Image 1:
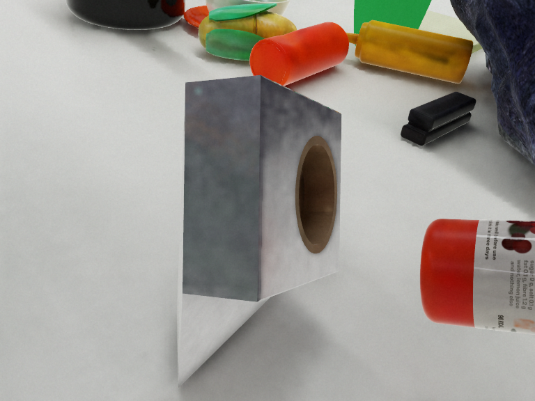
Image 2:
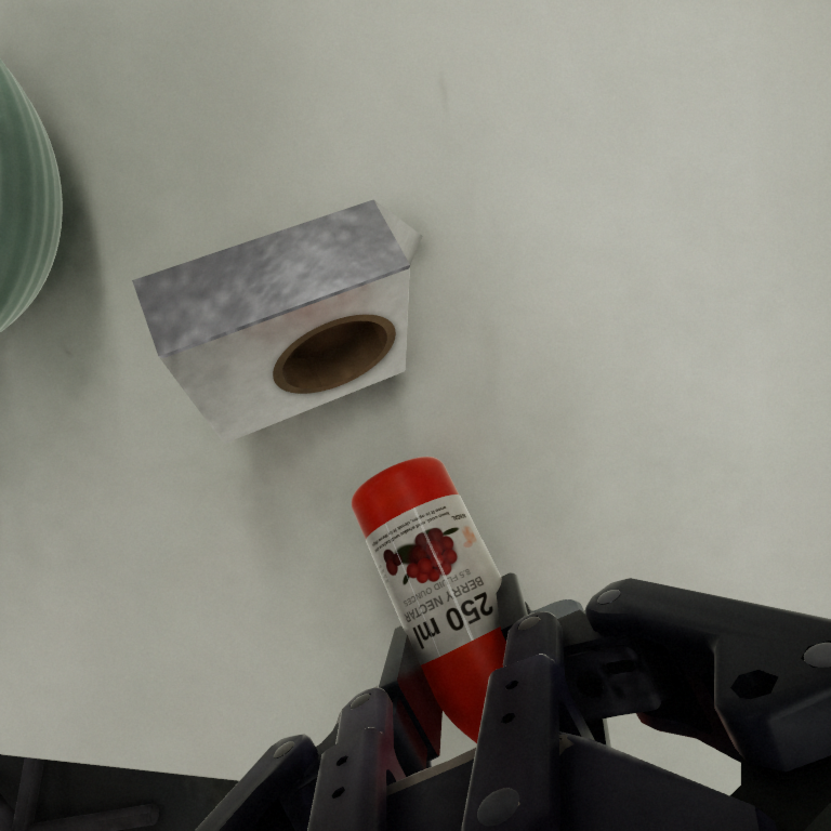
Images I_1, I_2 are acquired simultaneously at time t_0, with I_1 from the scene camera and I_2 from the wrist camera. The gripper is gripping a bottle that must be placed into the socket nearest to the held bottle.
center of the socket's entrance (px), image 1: [318, 194]
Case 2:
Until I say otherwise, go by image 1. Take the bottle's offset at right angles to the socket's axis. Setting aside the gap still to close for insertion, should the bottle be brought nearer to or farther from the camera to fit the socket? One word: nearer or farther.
nearer
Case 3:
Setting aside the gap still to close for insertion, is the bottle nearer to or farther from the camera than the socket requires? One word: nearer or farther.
farther
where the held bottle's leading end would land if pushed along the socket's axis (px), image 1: [320, 261]
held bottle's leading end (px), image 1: [427, 269]
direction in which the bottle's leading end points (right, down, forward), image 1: [-0.90, -0.02, 0.44]
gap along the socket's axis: 35 mm
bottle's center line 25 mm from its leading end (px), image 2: [428, 550]
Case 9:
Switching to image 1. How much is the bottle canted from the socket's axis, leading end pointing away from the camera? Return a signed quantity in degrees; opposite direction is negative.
0.1
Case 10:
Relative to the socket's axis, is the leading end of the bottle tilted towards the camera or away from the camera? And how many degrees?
0.1° away
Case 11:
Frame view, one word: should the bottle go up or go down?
up
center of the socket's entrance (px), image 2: [336, 356]
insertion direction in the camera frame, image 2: [-0.43, -0.84, 0.34]
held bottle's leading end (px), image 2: [394, 477]
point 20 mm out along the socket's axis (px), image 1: [377, 195]
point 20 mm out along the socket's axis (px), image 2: [362, 412]
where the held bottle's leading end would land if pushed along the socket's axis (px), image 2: [350, 385]
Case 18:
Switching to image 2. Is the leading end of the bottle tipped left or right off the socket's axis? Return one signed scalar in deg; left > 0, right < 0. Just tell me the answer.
-0.1
